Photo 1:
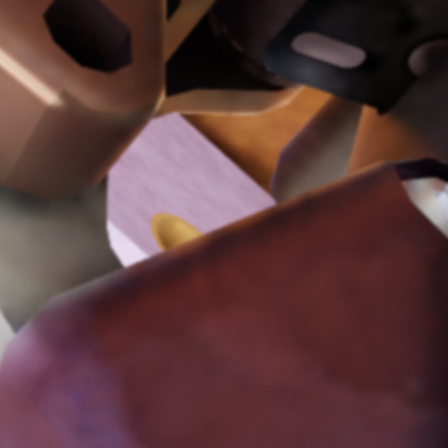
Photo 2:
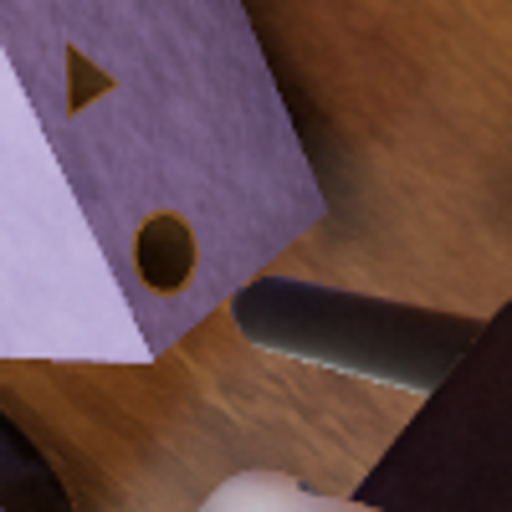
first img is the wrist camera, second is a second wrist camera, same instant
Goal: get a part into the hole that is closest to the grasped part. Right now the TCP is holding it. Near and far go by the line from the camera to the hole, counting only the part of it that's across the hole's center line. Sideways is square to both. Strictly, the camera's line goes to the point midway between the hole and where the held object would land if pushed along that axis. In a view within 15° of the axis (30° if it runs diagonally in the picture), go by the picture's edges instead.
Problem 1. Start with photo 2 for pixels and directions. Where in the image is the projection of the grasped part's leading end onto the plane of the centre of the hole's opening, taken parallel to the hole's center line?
(155, 307)

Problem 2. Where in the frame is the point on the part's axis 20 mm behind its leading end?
(346, 331)

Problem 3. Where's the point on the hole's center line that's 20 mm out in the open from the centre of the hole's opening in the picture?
(278, 248)

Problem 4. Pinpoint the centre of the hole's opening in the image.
(165, 252)

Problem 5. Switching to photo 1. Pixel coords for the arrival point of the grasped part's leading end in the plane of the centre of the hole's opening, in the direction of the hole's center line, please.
(205, 288)

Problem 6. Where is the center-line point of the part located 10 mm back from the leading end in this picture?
(332, 147)

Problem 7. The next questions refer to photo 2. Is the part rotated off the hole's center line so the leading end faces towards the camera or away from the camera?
Away

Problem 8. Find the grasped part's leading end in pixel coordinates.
(249, 307)

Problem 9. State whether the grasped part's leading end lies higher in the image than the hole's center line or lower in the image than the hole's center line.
Lower

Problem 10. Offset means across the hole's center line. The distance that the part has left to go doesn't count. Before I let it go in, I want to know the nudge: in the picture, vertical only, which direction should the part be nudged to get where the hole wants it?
Up

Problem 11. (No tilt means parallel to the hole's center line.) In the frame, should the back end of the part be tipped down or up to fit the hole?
up

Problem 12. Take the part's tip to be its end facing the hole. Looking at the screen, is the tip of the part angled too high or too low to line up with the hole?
Too high

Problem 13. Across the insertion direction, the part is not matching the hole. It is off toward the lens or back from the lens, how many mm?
Toward the lens, 1.8 mm.

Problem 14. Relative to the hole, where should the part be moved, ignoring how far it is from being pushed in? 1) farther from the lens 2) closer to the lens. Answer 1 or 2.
1

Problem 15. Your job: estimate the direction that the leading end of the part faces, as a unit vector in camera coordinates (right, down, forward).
[-0.55, -0.11, 0.83]

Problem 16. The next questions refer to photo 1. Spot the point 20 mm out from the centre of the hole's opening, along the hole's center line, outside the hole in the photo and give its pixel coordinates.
(282, 138)

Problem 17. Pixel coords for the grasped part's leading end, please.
(288, 196)

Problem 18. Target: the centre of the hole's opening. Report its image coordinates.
(186, 246)

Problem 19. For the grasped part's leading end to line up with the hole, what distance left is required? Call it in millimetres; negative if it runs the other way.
+5.2

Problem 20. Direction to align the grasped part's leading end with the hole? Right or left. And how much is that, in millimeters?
5.2 mm left
